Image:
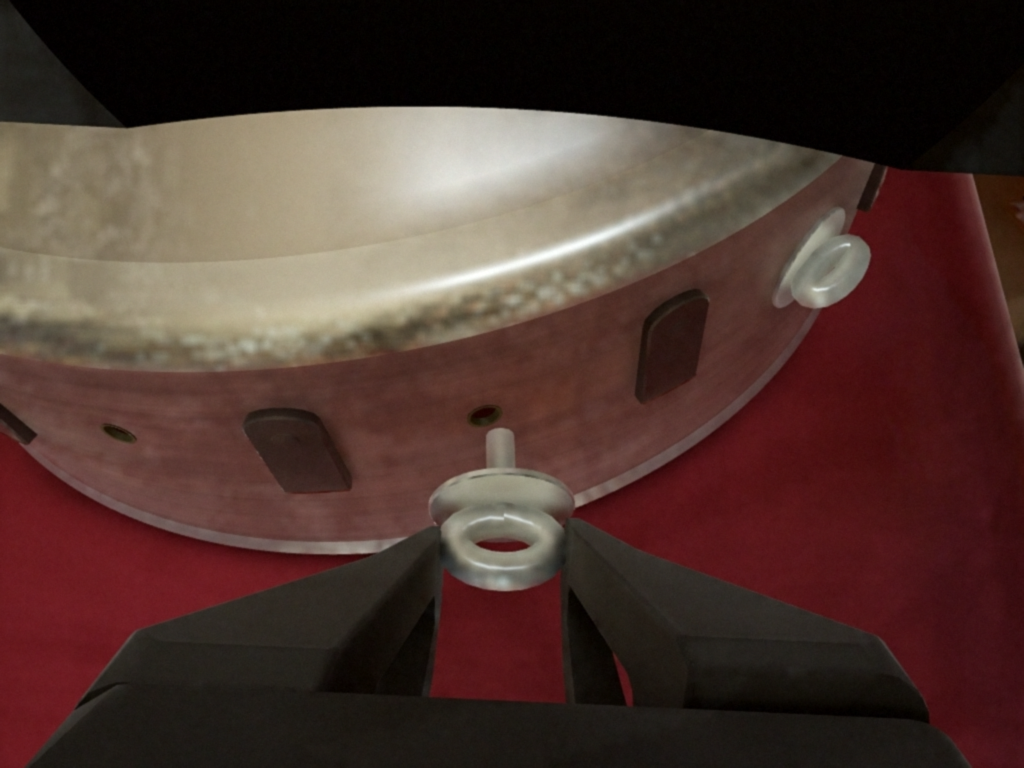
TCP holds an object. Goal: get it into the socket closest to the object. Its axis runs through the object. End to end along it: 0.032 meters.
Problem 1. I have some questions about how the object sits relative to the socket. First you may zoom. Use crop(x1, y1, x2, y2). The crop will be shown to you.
crop(380, 310, 690, 620)
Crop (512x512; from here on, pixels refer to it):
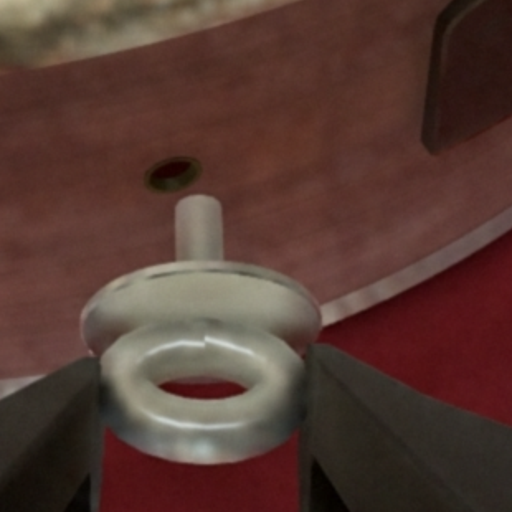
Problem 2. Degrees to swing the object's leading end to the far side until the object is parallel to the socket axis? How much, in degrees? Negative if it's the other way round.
-3
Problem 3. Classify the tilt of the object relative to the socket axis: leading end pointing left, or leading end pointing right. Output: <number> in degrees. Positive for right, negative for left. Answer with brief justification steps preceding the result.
Leading end at (198, 207)
30 mm back along its center line: (204, 446)
If it were straight, that would be at (266, 440)
The difference has a component of 61.2 px left
At about 9.45 px/mm, that's 61.2 / 9.45 = 6.5 mm
Its tail end leans asin(6.5 / 30) = 13° that way, so its leading end points right
Answer: +13
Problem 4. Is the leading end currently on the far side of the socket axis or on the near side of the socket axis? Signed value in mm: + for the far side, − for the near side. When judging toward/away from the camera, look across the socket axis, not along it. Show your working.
Leading end at (198, 207), socket at (173, 176)
Gap along the axis ≈ 10.3 mm
Pushed straight in, it lands at (178, 140)
Its miss has a component of 33.7 px to the near side
Scale that way ≈ 4.29 px/mm
Offset = 33.7 / 4.29 = 7.9 mm
Answer: -7.9
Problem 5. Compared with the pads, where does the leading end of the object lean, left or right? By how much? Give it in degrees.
Left, 4°
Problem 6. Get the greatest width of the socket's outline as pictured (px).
48 px
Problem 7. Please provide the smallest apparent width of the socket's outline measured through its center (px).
25 px
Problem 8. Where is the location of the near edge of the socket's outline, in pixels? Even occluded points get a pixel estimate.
(169, 164)
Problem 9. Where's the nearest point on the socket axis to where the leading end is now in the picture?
(192, 242)
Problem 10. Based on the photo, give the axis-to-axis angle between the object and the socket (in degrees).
13°
